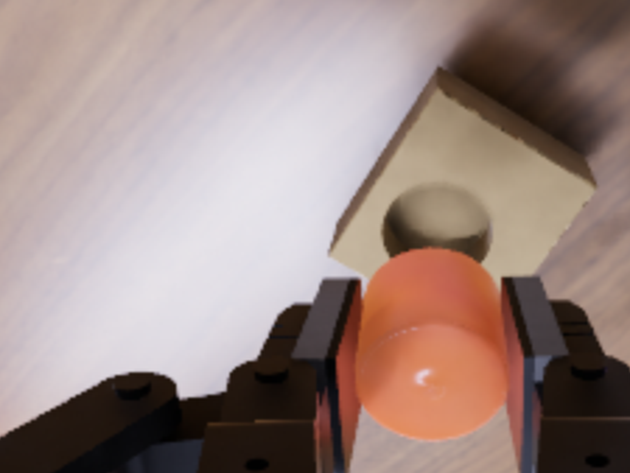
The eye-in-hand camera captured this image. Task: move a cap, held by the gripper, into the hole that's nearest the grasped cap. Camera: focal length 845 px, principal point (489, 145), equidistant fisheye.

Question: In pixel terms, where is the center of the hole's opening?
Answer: (437, 233)

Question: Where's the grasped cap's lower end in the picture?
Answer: (432, 309)

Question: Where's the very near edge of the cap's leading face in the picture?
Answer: (434, 247)

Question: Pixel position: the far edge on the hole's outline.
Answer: (435, 282)

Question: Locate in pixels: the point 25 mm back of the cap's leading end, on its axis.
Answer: (432, 385)

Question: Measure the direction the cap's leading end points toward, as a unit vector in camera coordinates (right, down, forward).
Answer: [-0.06, -0.35, 0.93]

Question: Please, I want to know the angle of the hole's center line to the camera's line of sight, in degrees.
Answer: 25 degrees

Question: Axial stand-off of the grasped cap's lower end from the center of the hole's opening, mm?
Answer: 51.5 mm

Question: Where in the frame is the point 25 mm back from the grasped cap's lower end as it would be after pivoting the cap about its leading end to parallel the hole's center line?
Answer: (430, 383)

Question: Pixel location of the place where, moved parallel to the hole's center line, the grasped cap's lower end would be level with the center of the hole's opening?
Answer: (435, 204)

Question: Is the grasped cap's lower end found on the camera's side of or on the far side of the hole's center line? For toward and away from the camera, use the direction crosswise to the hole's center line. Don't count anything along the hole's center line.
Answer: camera's side
